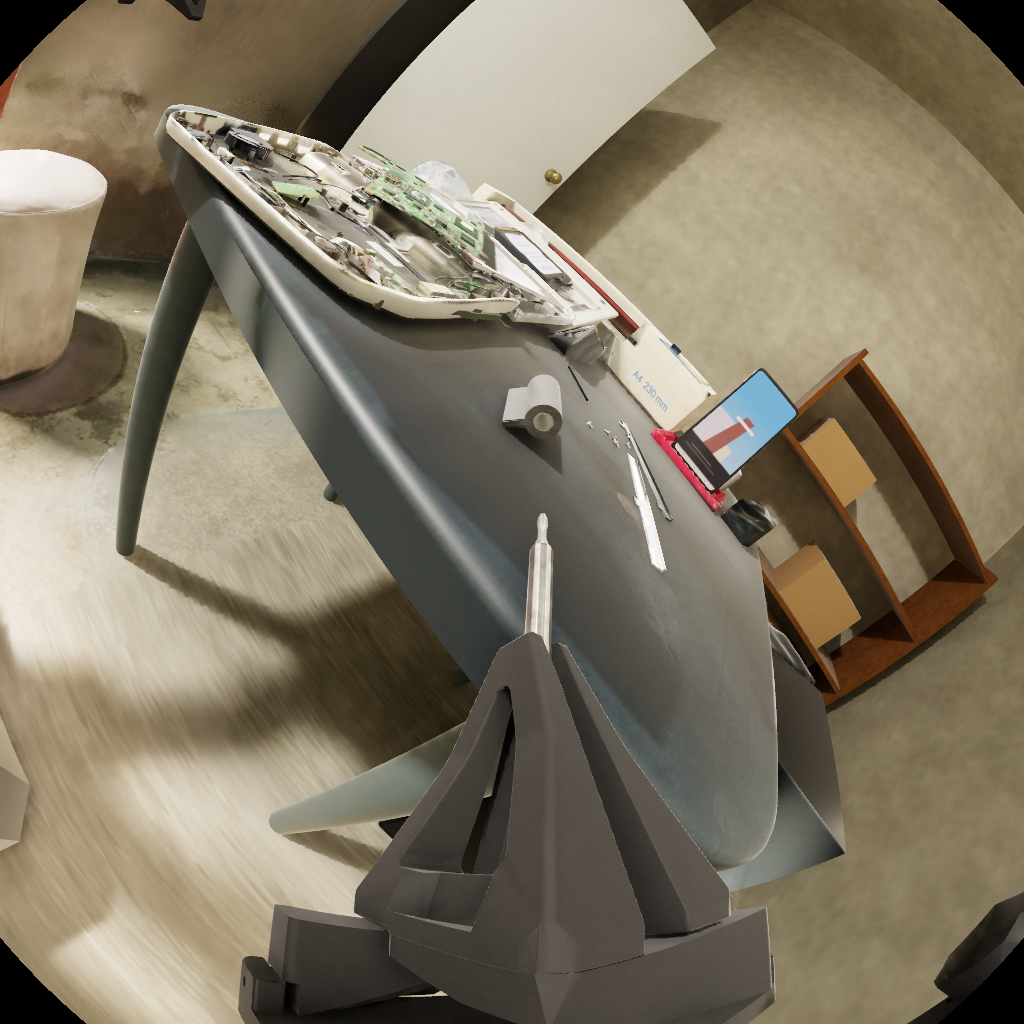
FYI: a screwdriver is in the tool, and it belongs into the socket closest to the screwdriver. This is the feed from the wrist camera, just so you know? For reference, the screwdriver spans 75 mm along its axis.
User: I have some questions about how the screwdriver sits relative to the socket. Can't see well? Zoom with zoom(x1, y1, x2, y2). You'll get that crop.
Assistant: zoom(350, 310, 670, 630)
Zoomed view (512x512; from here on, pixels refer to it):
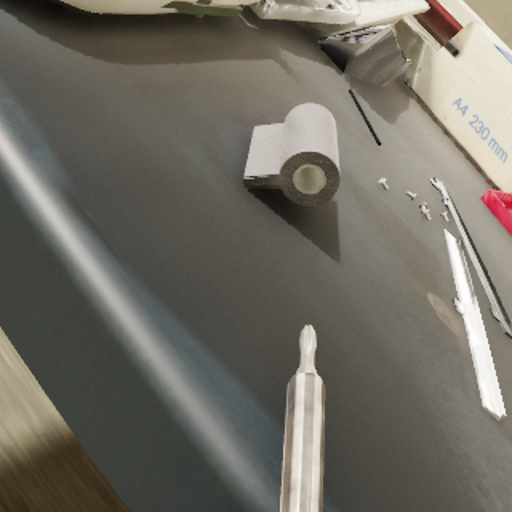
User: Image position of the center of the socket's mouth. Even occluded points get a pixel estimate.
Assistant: (309, 179)
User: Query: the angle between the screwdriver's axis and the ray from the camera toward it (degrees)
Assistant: 48°
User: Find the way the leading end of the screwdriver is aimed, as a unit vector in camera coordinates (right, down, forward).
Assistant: [0.07, -0.74, 0.67]
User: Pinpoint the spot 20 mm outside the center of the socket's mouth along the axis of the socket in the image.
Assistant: (309, 207)
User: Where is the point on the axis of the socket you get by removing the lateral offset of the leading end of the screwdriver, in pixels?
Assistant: (306, 352)
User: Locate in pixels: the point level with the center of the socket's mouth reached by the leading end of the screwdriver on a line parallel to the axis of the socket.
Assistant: (310, 160)
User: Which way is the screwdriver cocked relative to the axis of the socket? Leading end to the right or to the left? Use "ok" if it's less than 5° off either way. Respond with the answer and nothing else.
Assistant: ok
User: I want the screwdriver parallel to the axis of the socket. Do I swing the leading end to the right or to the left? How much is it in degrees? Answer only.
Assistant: Left, 1°
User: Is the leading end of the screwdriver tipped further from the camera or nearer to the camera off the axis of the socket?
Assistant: Nearer
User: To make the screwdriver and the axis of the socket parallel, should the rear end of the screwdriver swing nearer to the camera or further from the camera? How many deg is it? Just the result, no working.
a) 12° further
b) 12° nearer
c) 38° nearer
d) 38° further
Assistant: b
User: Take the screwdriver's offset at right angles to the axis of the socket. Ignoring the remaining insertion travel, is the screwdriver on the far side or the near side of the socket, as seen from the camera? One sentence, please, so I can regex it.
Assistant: It is on the near side.
